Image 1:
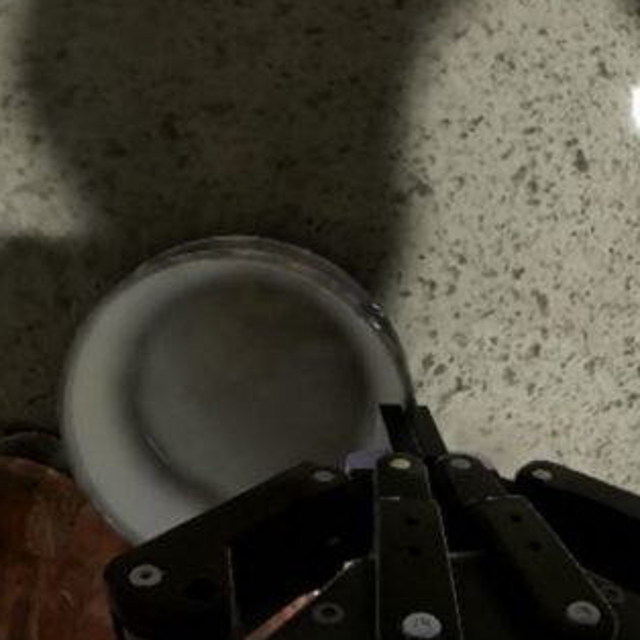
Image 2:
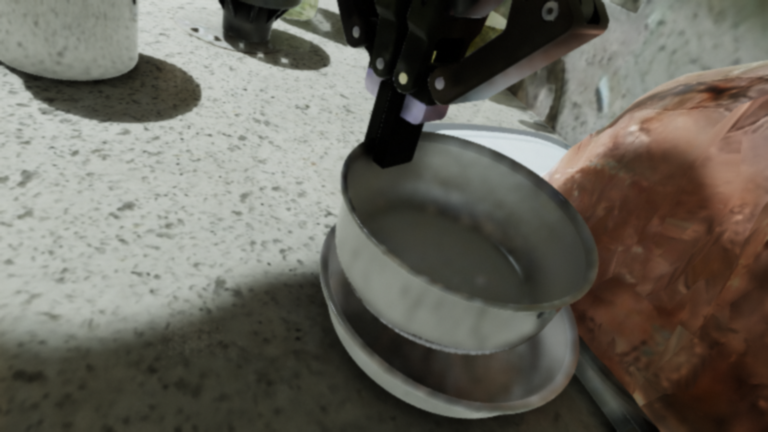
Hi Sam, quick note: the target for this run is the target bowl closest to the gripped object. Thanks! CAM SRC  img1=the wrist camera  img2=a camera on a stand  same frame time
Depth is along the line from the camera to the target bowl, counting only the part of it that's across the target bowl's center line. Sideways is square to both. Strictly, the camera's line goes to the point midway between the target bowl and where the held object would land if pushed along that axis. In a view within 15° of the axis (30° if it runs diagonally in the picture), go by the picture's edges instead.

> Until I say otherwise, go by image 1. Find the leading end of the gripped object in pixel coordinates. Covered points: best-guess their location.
(249, 392)
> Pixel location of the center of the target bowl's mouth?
(239, 411)
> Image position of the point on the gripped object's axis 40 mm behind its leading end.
(230, 438)
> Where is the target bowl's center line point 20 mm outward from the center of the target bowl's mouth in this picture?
(230, 433)
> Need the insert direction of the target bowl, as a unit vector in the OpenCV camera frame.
[0.04, -0.28, 0.96]
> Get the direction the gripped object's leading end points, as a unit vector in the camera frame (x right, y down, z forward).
[0.03, -0.25, 0.97]
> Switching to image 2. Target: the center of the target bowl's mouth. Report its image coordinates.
(453, 282)
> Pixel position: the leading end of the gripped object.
(437, 270)
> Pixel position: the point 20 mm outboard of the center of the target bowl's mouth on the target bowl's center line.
(469, 253)
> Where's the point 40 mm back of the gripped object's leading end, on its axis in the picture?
(469, 206)
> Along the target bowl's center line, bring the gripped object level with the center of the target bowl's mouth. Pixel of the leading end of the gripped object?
(431, 282)
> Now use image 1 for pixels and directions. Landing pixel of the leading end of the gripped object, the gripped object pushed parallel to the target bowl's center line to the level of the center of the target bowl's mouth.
(252, 384)
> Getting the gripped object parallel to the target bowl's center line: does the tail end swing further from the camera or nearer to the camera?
further
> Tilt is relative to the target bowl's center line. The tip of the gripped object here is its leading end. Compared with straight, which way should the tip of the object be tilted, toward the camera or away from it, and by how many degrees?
Toward the camera, 1.7°
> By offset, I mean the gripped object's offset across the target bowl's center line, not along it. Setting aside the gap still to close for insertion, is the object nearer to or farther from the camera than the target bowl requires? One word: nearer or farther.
nearer
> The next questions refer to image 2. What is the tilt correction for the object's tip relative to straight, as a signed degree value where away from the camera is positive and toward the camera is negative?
-1.5°
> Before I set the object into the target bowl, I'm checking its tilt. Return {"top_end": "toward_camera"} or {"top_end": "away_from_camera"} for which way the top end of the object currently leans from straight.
{"top_end": "toward_camera"}
